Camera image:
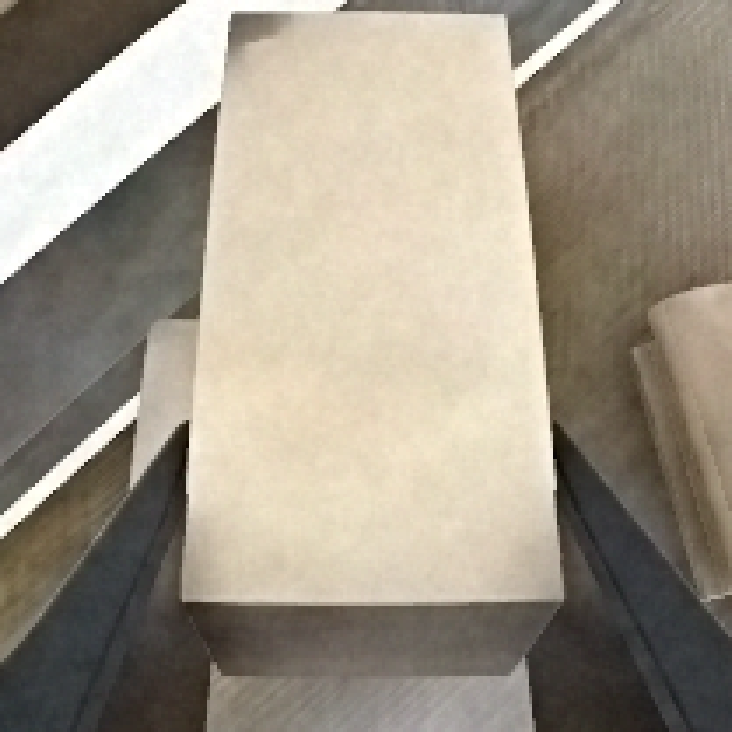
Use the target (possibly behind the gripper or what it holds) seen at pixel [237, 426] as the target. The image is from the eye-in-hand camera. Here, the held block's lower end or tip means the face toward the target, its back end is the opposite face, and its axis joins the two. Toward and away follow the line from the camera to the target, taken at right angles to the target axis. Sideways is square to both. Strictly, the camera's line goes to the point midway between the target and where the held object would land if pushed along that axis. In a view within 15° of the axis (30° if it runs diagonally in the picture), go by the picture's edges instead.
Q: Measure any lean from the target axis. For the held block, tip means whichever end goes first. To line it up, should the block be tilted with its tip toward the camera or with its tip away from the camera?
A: Tilt it 7° with its tip away from the camera.

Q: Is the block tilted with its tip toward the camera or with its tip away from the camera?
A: It's tilted 7° with its tip toward the camera.

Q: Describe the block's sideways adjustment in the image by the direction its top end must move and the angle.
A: Left, 6°

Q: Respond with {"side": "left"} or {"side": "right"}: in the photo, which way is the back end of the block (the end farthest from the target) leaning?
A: {"side": "right"}

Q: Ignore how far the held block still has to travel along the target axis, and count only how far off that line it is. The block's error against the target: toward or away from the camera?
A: Toward

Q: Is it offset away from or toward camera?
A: Toward

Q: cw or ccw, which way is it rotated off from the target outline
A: ccw

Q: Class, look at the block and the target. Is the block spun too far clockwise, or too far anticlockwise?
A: anticlockwise
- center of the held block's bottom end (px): (364, 401)
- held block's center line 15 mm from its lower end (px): (366, 334)
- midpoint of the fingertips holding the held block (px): (356, 443)
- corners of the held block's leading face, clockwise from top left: (248, 178), (478, 179), (511, 676), (221, 677)
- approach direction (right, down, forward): [0.02, 0.38, 0.92]
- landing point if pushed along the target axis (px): (371, 451)
